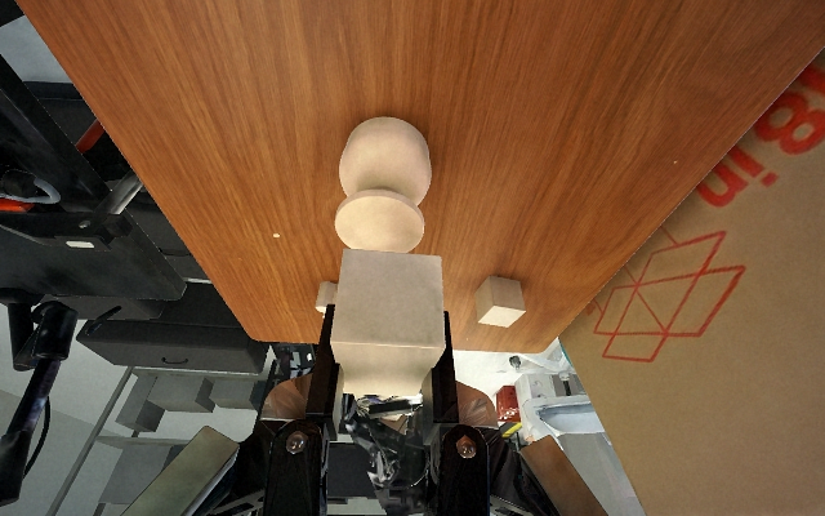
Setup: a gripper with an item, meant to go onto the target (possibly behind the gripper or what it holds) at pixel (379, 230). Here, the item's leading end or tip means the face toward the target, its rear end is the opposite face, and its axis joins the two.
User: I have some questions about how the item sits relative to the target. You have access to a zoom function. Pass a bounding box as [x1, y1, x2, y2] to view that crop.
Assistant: [210, 100, 530, 420]
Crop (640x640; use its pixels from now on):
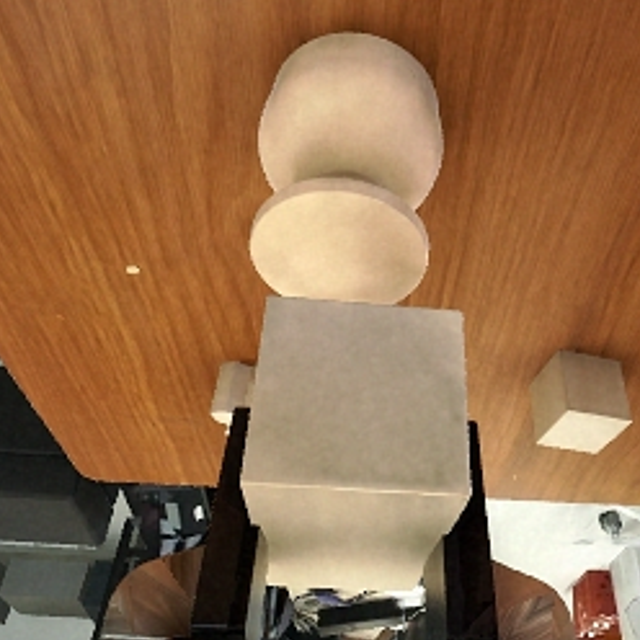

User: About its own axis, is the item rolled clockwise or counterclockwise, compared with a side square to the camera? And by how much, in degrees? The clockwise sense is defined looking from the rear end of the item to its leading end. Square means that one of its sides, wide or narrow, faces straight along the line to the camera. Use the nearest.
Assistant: 1° clockwise

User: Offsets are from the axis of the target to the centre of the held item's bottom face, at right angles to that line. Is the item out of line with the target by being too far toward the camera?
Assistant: Yes

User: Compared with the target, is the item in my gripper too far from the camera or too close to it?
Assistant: It's too close to the camera.

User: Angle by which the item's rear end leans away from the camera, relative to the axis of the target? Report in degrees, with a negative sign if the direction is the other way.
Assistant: +5

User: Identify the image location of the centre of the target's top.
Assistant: [339, 259]

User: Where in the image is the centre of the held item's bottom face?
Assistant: [355, 392]

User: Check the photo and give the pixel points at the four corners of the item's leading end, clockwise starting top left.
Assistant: [267, 293], [463, 309], [413, 457], [282, 448]

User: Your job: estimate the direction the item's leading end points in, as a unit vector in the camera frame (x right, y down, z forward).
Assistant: [0.02, -0.84, 0.55]

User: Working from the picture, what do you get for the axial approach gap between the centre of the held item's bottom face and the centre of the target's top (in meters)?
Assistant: 0.039
